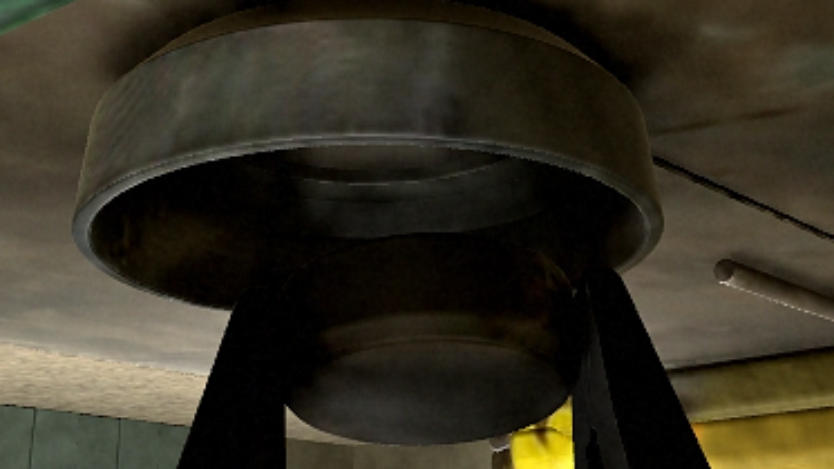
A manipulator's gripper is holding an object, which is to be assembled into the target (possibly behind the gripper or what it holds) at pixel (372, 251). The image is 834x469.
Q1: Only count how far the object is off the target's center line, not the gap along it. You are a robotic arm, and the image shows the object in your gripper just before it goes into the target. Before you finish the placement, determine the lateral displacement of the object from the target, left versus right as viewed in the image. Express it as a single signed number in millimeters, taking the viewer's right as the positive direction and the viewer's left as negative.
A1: +5.7 mm

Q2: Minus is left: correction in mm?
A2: -5.7 mm

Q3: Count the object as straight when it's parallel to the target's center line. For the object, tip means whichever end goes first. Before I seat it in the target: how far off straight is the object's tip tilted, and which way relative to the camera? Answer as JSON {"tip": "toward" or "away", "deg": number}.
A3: {"tip": "away", "deg": 11}
